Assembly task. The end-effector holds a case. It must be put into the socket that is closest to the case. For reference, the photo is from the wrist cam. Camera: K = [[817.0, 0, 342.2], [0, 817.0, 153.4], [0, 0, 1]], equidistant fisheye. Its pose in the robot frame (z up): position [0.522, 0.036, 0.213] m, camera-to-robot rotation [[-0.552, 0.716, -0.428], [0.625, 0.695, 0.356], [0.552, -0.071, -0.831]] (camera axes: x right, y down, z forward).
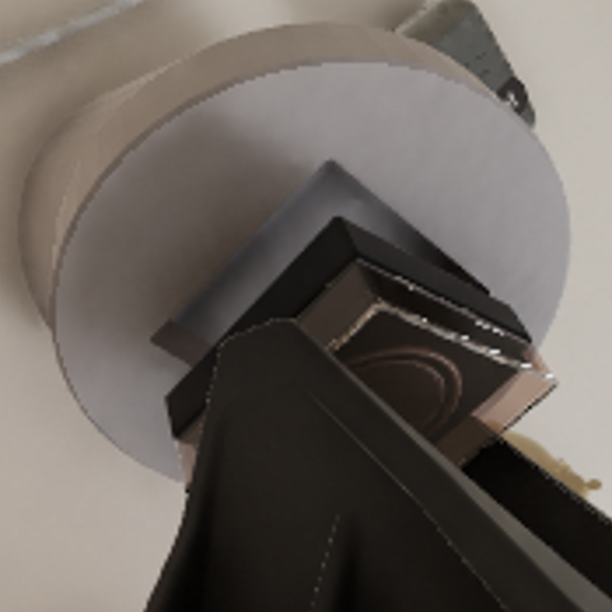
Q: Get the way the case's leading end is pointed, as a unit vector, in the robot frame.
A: [-0.56, -0.29, -0.77]
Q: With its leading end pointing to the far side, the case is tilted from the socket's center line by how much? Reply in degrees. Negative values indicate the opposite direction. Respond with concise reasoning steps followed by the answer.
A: If it were straight, the case would be seen about 43° from end-on
It's seen about 52° from end-on
Its tail end leans 52 - 43 = 9° to the far side, so its leading end points to the near side
Final answer: -9
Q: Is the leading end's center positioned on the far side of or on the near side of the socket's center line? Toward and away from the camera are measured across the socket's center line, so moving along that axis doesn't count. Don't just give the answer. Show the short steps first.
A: Leading end at [343, 352], socket at [328, 318]
Gap along the axis ≈ 11.2 mm
Pushed straight in, it lands at [326, 310]
Its miss has a component of 8.0 px to the near side
Scale that way ≈ 4.54 px/mm
Offset = 8.0 / 4.54 = 1.8 mm
Final answer: Near side
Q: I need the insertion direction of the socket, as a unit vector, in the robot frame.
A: [-0.54, -0.15, -0.83]
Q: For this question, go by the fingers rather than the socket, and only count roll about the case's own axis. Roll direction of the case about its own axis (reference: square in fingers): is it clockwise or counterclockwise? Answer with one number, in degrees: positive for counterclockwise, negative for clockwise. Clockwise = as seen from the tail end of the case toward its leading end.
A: 6
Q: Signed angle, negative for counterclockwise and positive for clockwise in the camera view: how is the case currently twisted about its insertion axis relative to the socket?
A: -6°
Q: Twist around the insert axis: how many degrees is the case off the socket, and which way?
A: 6°, counterclockwise
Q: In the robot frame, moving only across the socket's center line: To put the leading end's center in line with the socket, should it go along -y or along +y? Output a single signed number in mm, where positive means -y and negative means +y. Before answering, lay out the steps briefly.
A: Move right ≈ -0.2 mm, along [-0.82, 0.35, 0.46]
Move to the far side ≈ 1.8 mm, along [0.22, 0.92, -0.31]
y: -0.2 × 0.35 + 1.8 × 0.92 = 1.6 mm
Final answer: -1.6
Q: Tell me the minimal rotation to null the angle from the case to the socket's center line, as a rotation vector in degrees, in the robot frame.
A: [7, -3, -4]
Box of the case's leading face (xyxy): [161, 210, 512, 452]
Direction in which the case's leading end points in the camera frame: [-0.30, -0.55, 0.78]
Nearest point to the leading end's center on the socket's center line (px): [345, 360]
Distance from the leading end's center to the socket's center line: 1.8 mm
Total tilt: 9°
